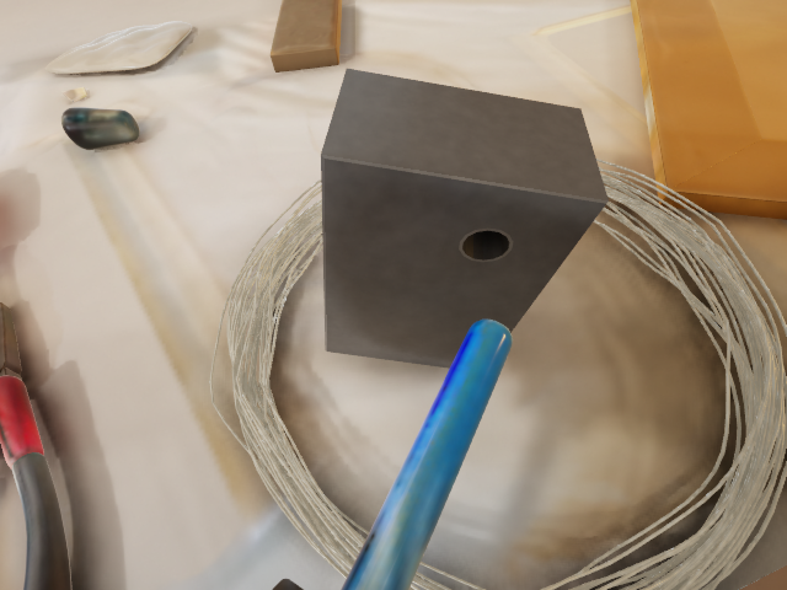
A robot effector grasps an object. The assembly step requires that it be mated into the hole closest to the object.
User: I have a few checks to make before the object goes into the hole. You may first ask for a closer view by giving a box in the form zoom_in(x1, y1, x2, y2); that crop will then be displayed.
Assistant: zoom_in(350, 170, 710, 530)
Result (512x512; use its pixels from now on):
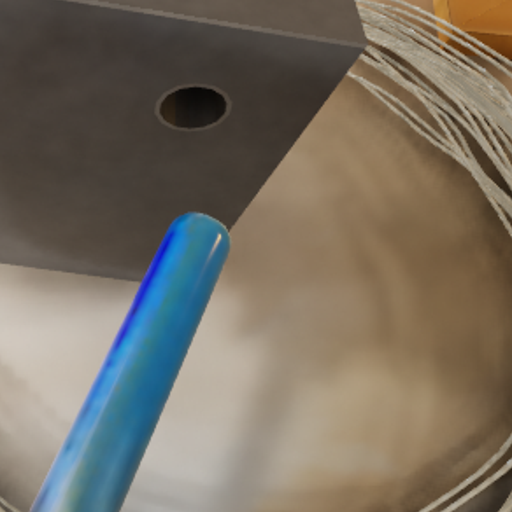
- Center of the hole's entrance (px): [192, 108]
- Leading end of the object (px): [206, 224]
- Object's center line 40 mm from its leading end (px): [78, 499]
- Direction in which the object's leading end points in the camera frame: [0.48, -0.75, 0.45]

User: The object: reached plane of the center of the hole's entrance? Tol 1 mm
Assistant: No
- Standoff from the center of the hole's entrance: 25.0 mm

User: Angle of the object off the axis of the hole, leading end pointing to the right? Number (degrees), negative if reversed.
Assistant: 24

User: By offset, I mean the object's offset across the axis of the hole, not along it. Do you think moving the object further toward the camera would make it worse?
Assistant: Yes

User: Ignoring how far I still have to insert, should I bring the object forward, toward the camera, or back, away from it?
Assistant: I should bring it back.
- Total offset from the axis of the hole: 3.1 mm
